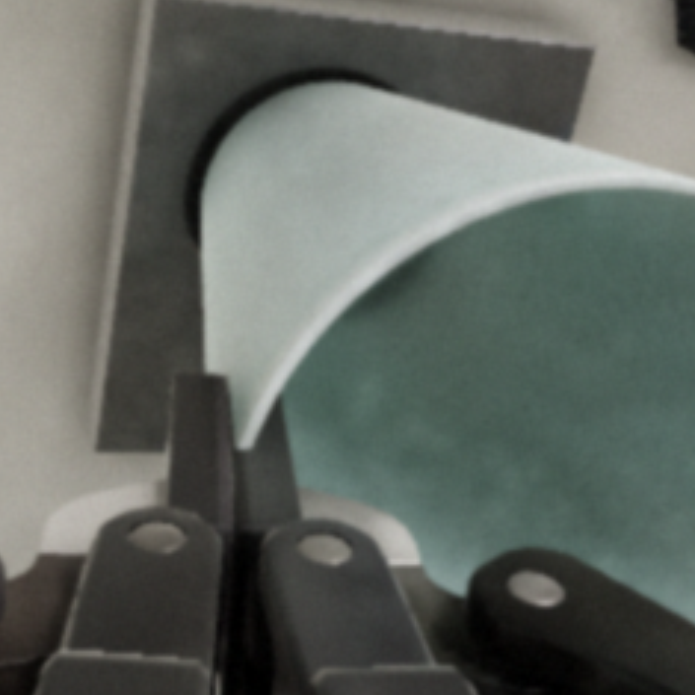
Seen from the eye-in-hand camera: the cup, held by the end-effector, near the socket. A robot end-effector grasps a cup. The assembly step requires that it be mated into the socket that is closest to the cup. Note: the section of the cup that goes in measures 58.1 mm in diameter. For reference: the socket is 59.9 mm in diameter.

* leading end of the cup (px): (324,202)
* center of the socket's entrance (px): (316,195)
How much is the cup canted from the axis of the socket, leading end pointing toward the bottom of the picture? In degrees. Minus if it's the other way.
5
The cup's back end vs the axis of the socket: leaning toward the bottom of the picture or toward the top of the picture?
up
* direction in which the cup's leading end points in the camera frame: [-0.22, -0.29, 0.93]
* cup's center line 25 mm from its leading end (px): (353,239)
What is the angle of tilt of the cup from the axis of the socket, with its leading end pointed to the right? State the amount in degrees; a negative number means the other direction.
1
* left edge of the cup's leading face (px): (200,213)
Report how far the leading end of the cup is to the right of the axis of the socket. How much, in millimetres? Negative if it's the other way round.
0.9
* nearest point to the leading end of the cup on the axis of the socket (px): (320,201)
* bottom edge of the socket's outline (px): (315,313)
